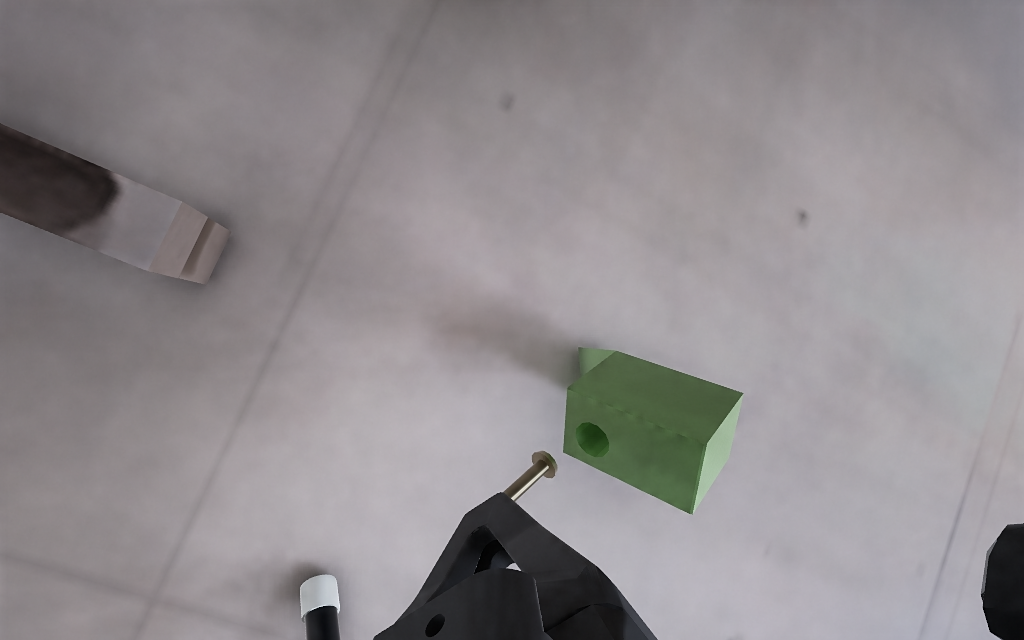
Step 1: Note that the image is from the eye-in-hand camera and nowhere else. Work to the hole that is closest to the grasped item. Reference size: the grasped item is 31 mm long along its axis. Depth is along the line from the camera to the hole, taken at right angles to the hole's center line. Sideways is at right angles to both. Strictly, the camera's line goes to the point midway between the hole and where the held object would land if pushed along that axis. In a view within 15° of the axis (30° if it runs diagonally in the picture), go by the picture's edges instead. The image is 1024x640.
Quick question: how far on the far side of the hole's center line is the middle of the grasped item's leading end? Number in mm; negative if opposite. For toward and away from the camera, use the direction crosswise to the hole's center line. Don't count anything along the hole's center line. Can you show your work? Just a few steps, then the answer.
Leading end at (548, 460), hole at (592, 439)
Gap along the axis ≈ 12.8 mm
Pushed straight in, it lands at (569, 441)
Its miss has a component of 18.1 px further from the camera
Scale that way ≈ 2.01 px/mm
Offset = 18.1 / 2.01 = 9.0 mm
Final answer: 9.0

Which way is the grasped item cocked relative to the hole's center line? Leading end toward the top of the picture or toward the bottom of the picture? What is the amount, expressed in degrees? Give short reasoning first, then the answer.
Leading end at (548, 460)
10 mm back along its center line: (529, 477)
If it were straight, that would be at (531, 475)
The difference has a component of 0.4 px toward the bottom of the picture
At about 3.17 px/mm, that's 0.4 / 3.17 = 0.1 mm
Its tail end leans asin(0.1 / 10) = 1° that way, so its leading end points toward the top of the picture
Final answer: 1° up

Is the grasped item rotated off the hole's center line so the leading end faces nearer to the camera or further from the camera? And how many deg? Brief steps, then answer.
If it were straight, the grasped item would be seen about 49° from end-on
It's seen about 57° from end-on
Its tail end leans 57 - 49 = 8° further from the camera, so its leading end points nearer to the camera
Final answer: 8° nearer

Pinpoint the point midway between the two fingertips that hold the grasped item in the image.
(492, 513)

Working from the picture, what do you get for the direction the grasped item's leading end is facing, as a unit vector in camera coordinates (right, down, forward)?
[0.67, -0.41, 0.62]

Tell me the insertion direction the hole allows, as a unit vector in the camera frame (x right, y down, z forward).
[0.62, -0.32, 0.72]

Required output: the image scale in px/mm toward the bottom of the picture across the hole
3.0
